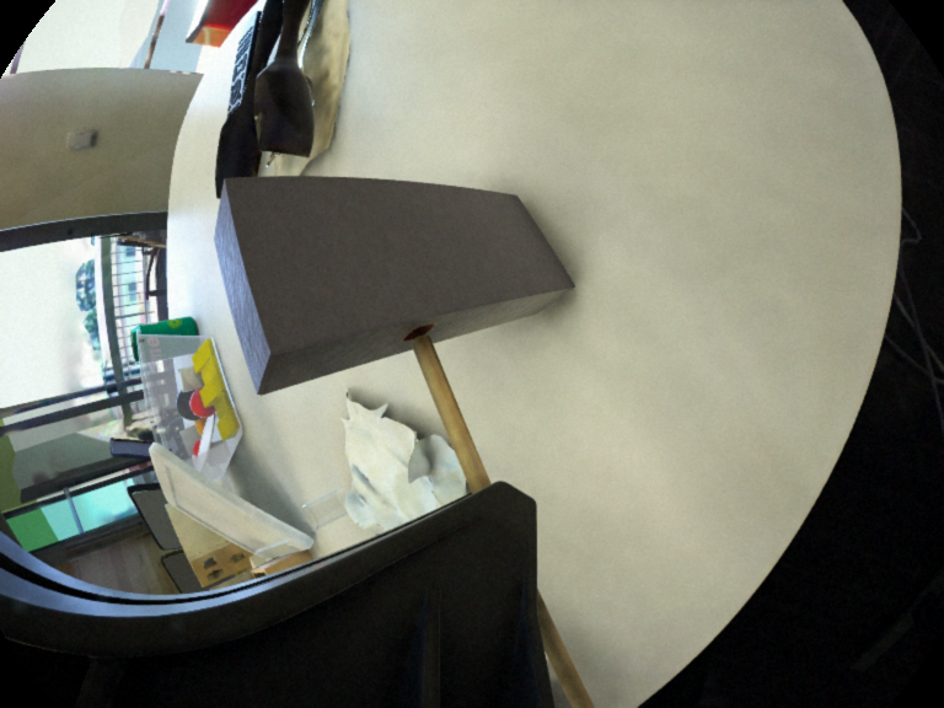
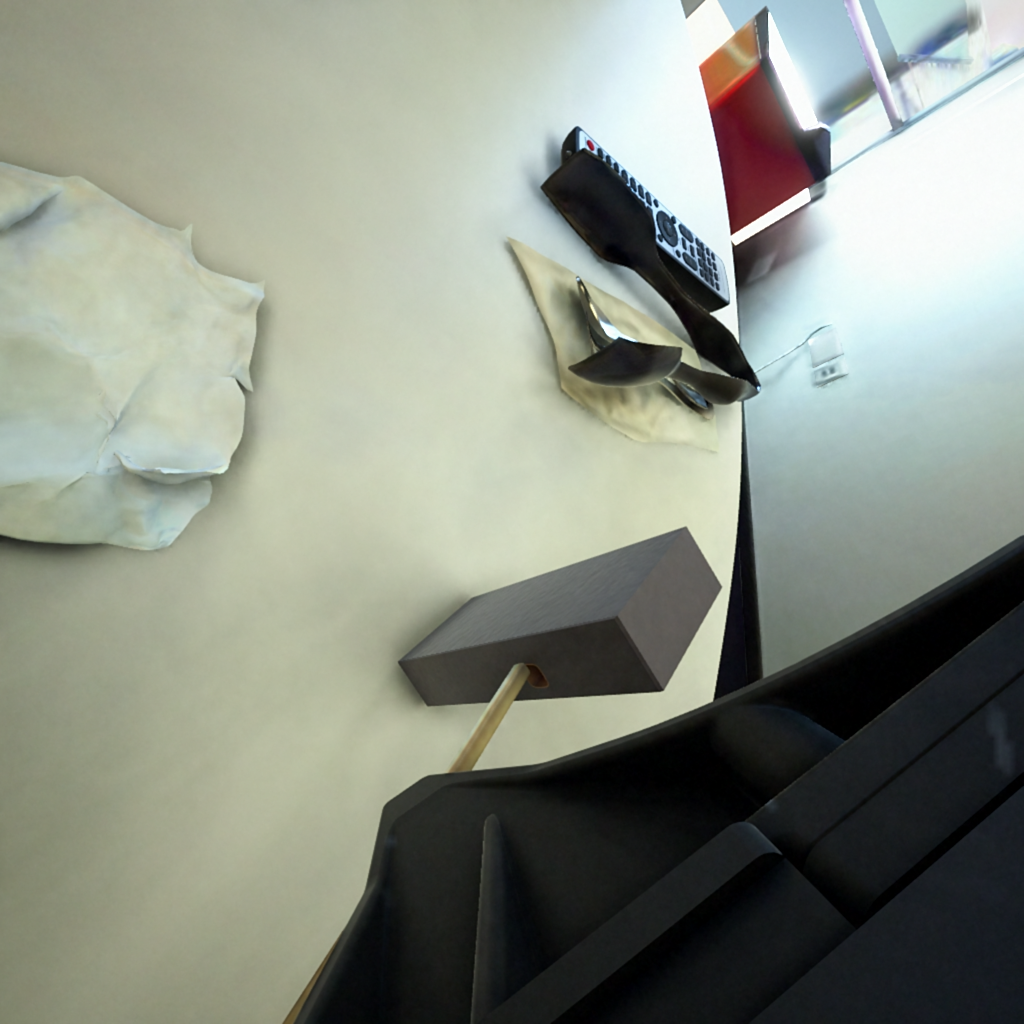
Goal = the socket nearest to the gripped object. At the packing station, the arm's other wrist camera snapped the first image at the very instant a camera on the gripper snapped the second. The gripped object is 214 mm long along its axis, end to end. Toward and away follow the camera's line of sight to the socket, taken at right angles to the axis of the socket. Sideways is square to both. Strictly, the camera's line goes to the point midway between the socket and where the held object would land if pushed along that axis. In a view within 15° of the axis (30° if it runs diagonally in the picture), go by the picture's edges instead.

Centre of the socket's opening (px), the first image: (419,332)
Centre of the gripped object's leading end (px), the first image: (420,339)
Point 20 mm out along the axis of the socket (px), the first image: (456,406)
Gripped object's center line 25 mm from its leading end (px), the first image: (457,431)
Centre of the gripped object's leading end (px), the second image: (522,668)
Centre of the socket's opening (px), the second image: (534,676)
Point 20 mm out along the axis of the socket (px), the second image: (490,727)
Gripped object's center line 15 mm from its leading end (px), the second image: (497,708)
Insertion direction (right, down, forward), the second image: [0.59, -0.44, 0.68]
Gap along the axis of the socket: 0.0007 m
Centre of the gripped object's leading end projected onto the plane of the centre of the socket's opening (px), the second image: (523,667)
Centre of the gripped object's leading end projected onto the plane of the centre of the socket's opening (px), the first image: (418,336)

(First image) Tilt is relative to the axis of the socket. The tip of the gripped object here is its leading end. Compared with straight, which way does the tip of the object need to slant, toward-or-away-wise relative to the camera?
Toward the camera

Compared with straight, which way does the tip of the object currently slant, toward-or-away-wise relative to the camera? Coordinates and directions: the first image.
Away from the camera

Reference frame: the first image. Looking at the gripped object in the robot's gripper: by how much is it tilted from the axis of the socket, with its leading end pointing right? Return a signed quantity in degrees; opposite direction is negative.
5

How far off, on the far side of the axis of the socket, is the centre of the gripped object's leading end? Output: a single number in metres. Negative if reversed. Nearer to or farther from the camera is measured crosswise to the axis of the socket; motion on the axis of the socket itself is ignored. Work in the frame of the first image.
0.0038

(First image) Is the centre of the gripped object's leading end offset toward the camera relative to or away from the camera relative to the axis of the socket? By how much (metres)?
0.0038 m away

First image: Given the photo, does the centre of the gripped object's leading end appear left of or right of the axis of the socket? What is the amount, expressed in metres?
0.0005 m left

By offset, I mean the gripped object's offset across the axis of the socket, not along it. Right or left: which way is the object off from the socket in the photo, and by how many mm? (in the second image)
Left, 3.8 mm

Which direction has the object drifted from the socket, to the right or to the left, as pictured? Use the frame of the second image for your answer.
It has drifted to the left.

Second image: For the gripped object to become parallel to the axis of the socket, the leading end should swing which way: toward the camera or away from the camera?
Toward

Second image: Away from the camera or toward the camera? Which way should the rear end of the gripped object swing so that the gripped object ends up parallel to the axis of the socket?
Away
